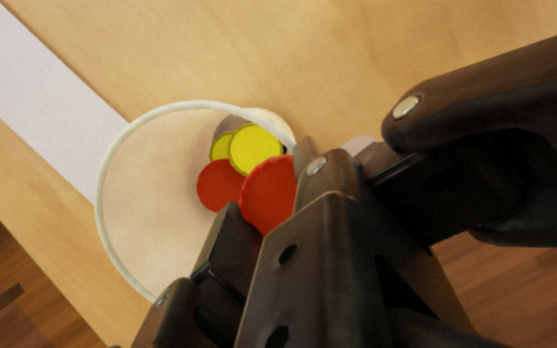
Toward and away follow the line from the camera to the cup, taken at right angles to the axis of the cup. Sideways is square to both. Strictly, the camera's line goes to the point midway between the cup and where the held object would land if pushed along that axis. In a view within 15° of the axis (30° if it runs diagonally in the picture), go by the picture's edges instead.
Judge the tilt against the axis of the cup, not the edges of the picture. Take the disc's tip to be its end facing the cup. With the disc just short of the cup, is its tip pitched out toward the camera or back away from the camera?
Back away from the camera
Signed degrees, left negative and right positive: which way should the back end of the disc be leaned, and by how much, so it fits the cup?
-3.7°
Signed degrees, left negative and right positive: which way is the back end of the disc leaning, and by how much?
+3.7°
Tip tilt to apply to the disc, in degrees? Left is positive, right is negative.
-3.7°
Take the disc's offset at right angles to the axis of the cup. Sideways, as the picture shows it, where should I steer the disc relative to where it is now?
Further left
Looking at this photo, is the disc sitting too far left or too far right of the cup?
It's sitting too far right.
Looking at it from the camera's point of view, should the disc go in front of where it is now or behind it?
behind
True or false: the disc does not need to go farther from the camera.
False
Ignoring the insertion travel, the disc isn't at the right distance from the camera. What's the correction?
Move it farther from the camera.
